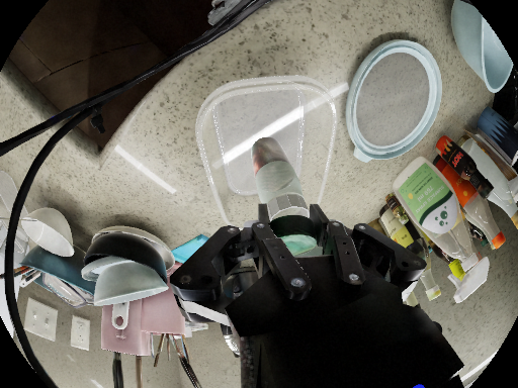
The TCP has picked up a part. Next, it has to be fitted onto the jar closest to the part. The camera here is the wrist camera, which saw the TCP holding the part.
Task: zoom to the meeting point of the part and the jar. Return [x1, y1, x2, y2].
[230, 160, 340, 270]
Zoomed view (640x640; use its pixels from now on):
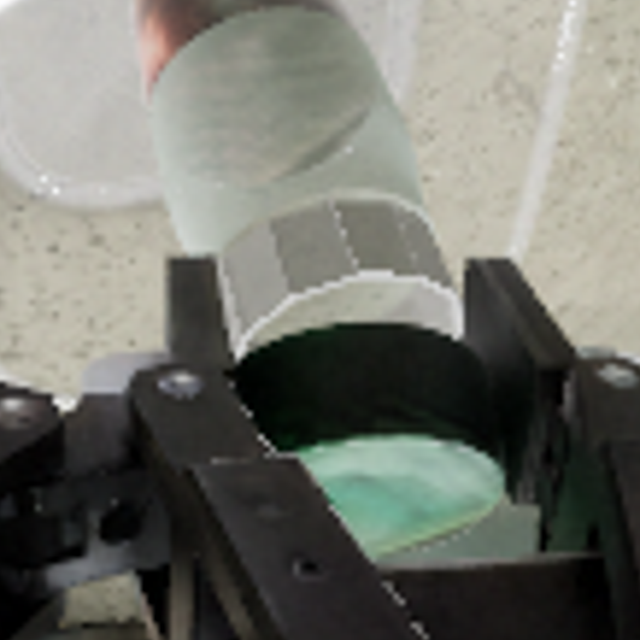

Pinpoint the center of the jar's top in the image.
(347, 352)

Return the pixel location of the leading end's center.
(348, 400)

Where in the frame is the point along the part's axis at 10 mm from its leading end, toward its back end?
(355, 461)

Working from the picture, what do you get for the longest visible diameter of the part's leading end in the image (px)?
284

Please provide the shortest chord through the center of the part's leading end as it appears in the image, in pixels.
146

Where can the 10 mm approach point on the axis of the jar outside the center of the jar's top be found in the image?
(366, 408)

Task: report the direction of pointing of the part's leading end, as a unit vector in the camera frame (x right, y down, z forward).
[-0.01, -0.76, 0.65]

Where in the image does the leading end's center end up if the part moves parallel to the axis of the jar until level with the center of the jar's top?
(338, 366)

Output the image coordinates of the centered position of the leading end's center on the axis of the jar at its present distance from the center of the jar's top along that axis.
(359, 386)

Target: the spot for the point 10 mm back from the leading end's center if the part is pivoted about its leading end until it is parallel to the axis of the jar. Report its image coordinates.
(367, 458)

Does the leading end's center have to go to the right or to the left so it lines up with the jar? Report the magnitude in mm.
2.0 mm right

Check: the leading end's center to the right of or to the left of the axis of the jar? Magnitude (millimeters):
2.0 mm left

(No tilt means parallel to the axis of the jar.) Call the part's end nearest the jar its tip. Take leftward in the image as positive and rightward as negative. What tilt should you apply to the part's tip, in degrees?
9.3°

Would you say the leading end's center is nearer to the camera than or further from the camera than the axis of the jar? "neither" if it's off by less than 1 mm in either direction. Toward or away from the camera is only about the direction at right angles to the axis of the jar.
Further
